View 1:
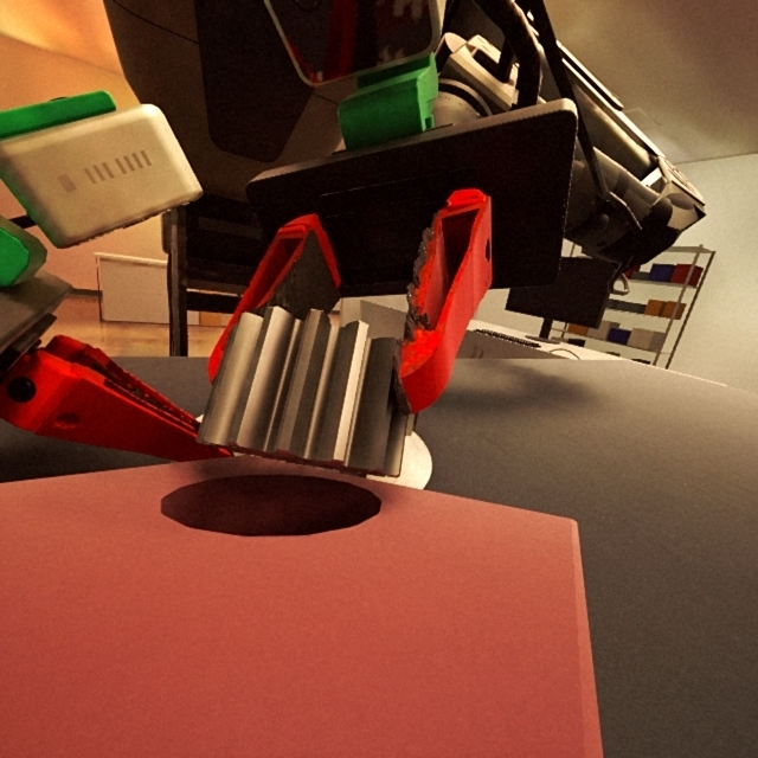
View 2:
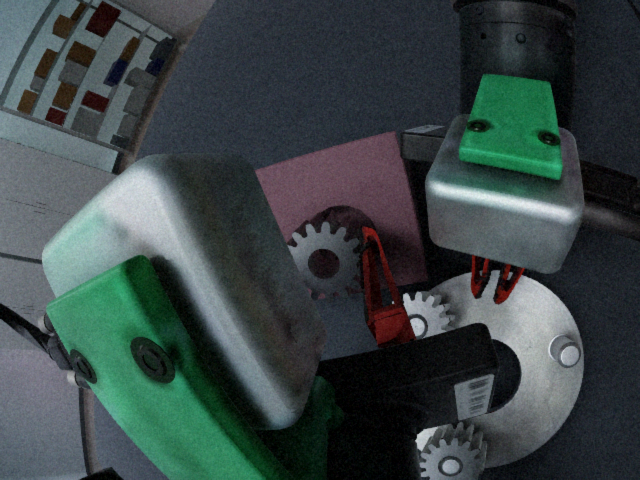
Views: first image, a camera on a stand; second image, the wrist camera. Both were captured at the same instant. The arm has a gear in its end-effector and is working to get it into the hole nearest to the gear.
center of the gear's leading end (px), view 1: (302, 461)
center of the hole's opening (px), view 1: (279, 496)
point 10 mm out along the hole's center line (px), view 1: (284, 449)
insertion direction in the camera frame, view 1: [-0.08, 0.99, -0.07]
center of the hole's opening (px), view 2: (341, 243)
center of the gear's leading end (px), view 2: (331, 247)
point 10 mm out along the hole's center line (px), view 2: (337, 244)
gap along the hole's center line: 7.8 mm
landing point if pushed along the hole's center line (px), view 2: (335, 246)
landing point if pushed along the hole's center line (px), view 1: (299, 499)
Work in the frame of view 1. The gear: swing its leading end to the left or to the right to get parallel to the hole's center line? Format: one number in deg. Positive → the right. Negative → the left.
7.6
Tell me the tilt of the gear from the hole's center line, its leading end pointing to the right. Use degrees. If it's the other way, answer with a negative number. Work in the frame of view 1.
-7.6
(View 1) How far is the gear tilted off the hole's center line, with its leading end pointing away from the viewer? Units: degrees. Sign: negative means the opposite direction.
-12.2
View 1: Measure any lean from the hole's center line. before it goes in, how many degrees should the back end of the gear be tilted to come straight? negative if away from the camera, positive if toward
+12.2°
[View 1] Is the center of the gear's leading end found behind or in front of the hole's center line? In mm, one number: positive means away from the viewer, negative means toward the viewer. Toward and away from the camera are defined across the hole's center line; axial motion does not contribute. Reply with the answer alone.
-1.7
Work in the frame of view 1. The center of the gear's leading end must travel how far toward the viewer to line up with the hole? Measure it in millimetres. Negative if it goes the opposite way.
-1.7
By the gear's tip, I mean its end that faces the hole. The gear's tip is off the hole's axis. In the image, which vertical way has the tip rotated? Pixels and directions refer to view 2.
Up
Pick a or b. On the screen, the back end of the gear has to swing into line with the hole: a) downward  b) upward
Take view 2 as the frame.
b
